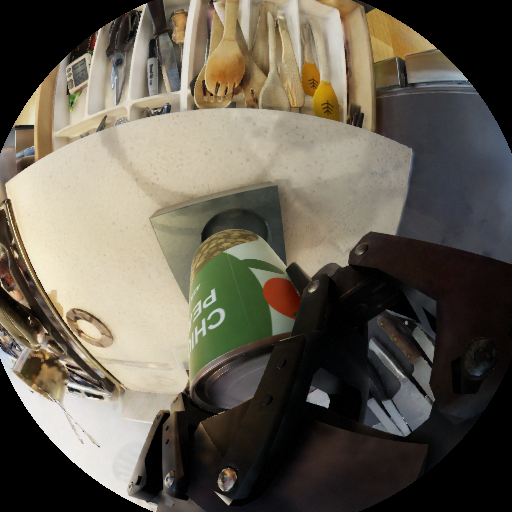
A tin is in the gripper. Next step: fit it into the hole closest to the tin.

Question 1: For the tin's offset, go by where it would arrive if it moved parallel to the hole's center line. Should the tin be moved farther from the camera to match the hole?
No

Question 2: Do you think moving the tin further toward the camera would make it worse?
No

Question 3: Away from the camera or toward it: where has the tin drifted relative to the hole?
Away from it

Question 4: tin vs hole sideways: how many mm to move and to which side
7.2 mm, right

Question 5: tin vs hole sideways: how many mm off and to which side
7.2 mm, left

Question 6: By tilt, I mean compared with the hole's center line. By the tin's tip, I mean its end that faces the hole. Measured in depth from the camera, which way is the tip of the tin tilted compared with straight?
Away from the camera

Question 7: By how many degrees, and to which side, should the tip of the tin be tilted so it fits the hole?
4.4° to the right

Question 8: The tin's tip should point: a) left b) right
b
